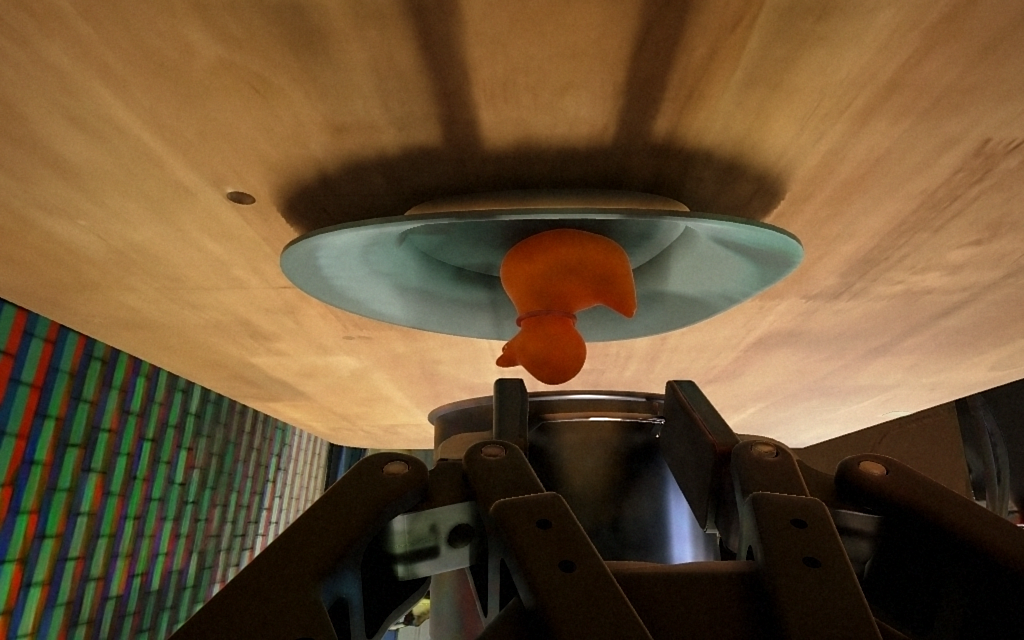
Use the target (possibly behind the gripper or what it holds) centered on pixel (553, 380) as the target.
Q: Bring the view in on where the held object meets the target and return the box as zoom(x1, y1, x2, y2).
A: zoom(360, 230, 750, 620)
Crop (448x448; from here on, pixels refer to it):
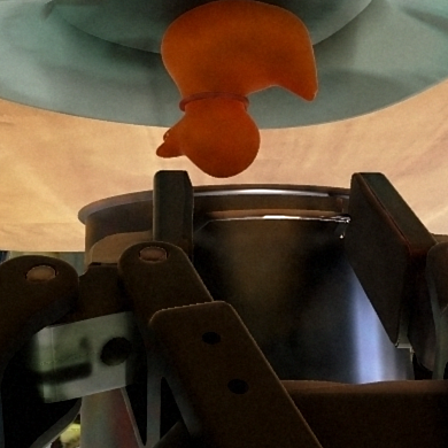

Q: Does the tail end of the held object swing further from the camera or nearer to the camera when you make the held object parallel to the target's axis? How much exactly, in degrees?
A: 1° nearer
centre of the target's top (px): (222, 173)
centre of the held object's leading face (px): (239, 213)
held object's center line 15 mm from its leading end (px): (240, 265)
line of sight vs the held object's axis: 81°
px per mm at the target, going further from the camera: 0.7
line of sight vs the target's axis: 77°
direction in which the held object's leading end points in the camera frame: [-0.01, -0.95, 0.30]
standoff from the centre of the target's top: 12 mm
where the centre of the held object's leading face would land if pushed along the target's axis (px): (238, 174)
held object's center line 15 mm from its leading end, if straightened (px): (240, 265)
